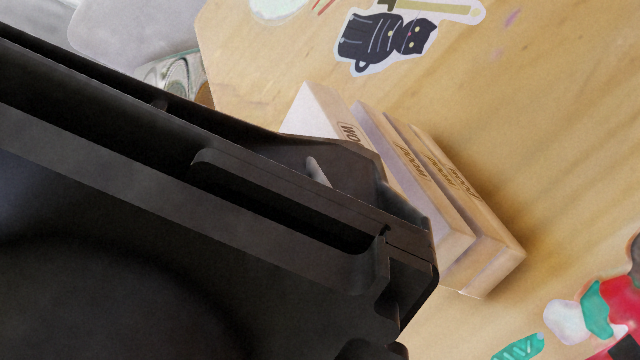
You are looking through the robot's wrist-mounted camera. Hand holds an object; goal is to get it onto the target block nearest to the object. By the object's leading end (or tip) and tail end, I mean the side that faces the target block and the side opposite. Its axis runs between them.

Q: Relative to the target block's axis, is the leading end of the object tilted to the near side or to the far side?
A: near side
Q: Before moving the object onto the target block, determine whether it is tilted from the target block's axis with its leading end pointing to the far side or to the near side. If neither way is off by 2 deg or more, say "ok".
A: near side
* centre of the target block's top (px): (376, 179)
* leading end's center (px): (356, 172)
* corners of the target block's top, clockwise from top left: (357, 96), (453, 227), (401, 281), (319, 144)
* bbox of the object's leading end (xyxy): [308, 88, 423, 276]
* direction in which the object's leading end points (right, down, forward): [0.84, 0.17, 0.52]
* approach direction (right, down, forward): [0.72, 0.29, 0.63]
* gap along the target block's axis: 10.2 mm
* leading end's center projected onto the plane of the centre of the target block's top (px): (376, 181)
